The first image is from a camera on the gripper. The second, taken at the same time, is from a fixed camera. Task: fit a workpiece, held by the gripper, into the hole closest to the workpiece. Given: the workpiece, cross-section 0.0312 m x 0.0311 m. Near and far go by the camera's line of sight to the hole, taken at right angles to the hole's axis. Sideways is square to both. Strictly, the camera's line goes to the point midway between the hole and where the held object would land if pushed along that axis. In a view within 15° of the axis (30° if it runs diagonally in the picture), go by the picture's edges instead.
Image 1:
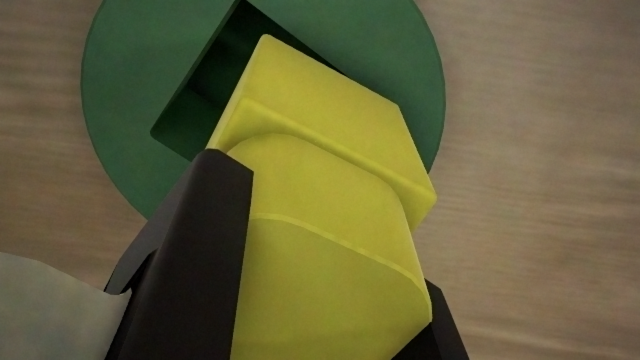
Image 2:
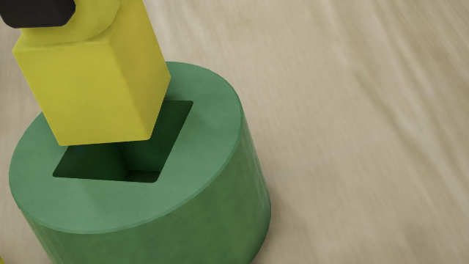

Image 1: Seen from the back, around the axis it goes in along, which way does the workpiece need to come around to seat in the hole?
Clockwise
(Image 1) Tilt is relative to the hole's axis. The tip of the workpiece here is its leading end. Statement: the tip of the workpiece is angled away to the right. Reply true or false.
false
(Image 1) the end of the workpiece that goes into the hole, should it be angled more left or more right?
right
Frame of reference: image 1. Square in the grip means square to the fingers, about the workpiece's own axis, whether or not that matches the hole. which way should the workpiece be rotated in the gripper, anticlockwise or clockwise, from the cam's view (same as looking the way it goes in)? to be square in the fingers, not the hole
clockwise
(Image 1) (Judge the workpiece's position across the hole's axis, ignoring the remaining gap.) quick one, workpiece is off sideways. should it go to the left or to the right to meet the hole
to the left
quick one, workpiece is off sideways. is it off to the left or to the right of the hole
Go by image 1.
to the right
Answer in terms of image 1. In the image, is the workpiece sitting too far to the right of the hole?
Yes
